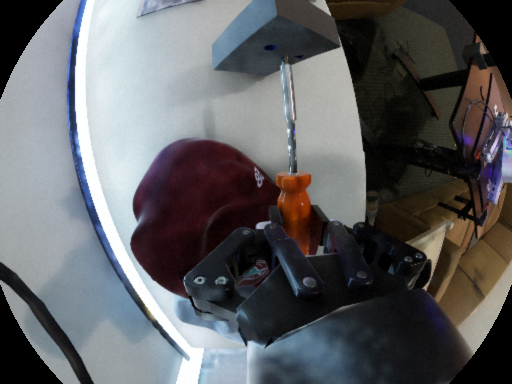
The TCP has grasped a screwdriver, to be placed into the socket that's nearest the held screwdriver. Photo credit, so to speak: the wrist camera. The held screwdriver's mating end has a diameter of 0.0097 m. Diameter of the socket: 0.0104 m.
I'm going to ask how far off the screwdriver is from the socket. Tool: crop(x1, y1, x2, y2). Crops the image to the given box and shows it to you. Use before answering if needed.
crop(220, 0, 320, 100)
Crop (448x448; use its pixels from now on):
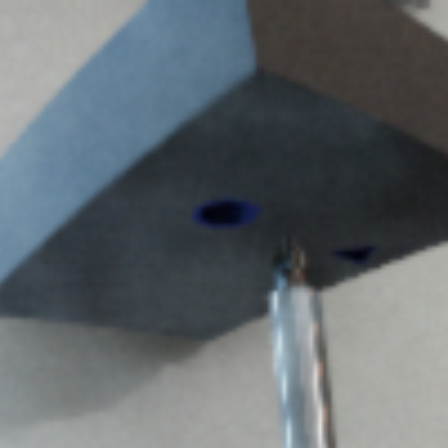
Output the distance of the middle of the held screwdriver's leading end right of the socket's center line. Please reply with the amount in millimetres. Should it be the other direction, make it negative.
+10.8
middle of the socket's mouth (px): [226, 213]
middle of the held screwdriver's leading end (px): [286, 238]
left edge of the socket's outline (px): [198, 216]
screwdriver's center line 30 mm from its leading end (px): [303, 380]
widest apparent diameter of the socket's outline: 55 px
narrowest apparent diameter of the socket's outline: 23 px
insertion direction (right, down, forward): [-0.07, -0.96, -0.27]
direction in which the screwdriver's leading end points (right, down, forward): [-0.08, -0.96, -0.28]
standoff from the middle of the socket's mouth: 7.3 mm
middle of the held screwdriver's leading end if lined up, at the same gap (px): [229, 245]
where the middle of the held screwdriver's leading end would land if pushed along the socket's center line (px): [283, 206]
